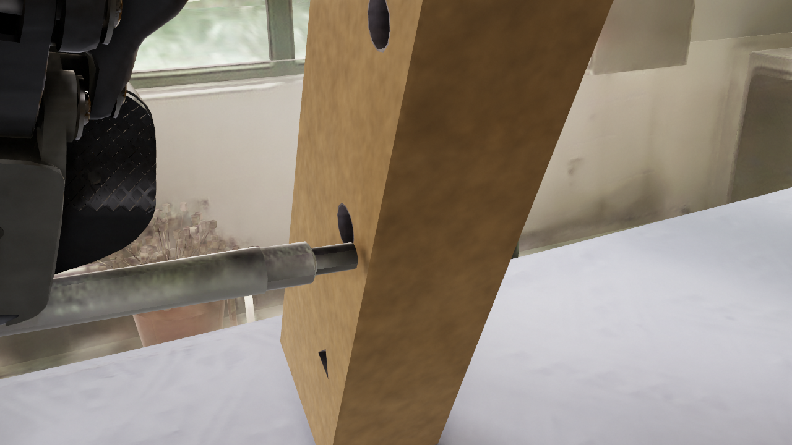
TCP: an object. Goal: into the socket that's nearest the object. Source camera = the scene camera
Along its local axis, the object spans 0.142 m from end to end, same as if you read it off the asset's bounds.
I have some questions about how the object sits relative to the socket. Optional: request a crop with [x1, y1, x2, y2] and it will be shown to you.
[190, 110, 420, 340]
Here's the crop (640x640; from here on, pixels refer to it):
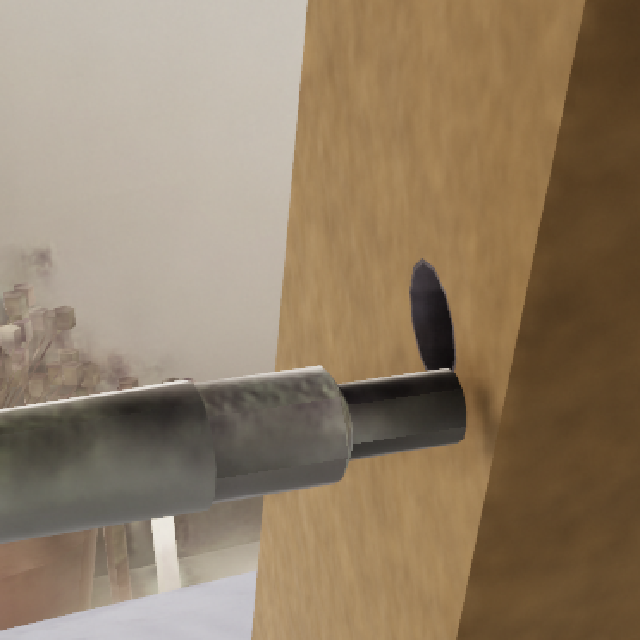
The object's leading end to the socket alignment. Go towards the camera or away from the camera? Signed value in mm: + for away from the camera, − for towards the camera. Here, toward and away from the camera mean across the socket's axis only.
7
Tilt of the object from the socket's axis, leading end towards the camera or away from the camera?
Away
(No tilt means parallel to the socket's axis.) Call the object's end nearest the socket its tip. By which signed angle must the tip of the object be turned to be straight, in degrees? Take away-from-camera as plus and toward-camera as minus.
-3°
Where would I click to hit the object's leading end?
(452, 405)
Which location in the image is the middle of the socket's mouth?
(432, 325)
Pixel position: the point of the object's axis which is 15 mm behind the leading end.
(269, 433)
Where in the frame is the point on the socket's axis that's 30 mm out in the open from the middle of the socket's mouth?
(67, 390)
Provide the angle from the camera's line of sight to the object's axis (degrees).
70
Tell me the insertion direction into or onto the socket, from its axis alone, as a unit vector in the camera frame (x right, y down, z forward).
[0.92, -0.17, 0.36]
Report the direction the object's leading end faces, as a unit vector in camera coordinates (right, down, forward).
[0.91, -0.12, 0.40]
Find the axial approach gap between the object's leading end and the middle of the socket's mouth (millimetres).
2
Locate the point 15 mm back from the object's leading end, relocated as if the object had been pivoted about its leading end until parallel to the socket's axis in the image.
(268, 441)
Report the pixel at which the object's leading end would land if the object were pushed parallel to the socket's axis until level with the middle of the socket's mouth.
(475, 401)
